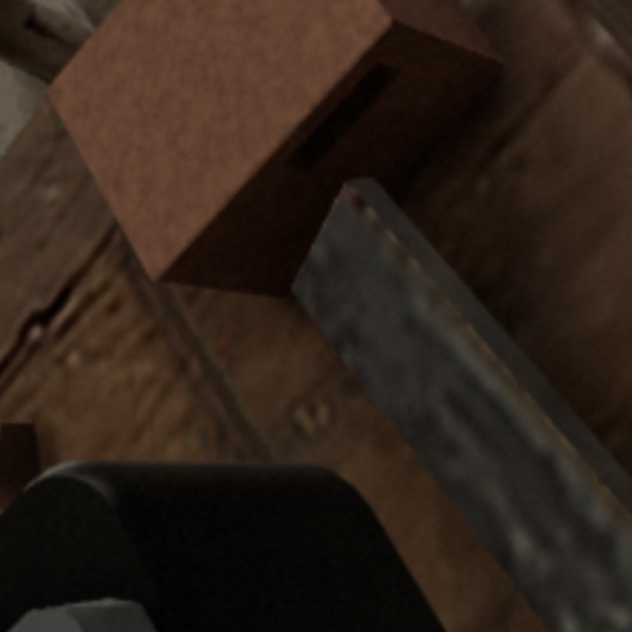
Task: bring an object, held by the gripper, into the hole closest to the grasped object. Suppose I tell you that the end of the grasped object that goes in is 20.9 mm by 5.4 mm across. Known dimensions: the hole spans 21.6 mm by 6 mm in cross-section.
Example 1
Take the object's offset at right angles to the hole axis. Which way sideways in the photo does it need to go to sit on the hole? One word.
right
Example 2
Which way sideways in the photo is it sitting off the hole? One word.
left
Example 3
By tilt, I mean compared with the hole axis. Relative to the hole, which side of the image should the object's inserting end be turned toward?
Right
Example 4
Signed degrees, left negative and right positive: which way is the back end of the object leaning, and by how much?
+5°
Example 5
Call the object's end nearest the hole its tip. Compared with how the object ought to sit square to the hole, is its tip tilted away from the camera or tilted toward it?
Toward it
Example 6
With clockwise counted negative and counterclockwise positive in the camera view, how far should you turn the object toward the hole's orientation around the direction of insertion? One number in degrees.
-14°
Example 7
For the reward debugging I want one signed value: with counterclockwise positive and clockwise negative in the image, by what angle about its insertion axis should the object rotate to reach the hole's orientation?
-14°
